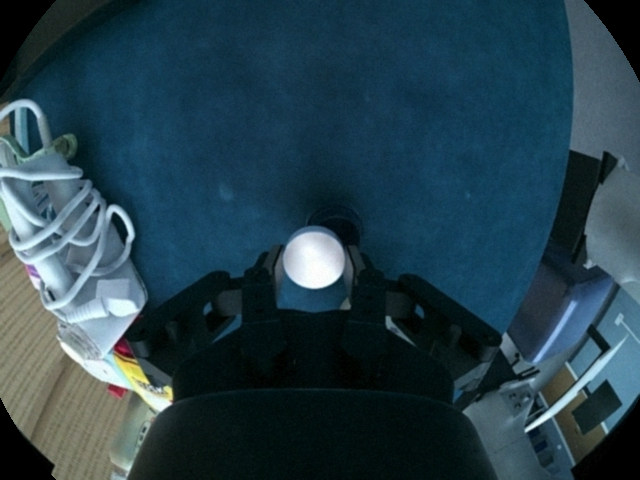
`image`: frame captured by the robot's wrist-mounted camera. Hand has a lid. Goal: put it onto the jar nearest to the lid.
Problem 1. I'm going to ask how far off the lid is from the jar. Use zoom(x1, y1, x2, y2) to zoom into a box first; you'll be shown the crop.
zoom(230, 140, 400, 310)
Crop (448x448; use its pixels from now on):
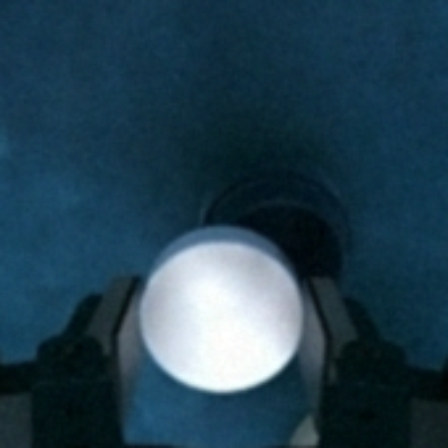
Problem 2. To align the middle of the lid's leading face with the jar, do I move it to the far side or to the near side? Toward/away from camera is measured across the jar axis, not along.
near side
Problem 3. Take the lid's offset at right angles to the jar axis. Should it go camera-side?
Yes.
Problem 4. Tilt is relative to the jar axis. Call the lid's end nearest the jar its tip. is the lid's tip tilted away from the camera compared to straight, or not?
yes
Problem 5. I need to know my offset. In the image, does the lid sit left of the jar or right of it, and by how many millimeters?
Left of it, 15.2 mm
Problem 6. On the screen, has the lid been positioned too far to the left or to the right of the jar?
It has been positioned too far to the left.
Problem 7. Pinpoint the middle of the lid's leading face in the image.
(222, 301)
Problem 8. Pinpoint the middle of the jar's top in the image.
(279, 263)
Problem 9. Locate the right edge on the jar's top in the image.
(349, 258)
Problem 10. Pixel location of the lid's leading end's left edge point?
(145, 307)
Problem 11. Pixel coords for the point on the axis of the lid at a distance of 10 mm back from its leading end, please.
(222, 317)
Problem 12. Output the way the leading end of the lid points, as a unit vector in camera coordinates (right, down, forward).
[-0.01, -0.33, 0.94]
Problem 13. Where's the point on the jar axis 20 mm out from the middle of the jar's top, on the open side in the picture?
(286, 304)
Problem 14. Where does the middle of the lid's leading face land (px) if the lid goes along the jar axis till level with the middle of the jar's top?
(222, 294)
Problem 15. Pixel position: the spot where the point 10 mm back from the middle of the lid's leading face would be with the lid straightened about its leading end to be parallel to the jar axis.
(222, 322)
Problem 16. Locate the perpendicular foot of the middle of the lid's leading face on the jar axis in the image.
(280, 270)
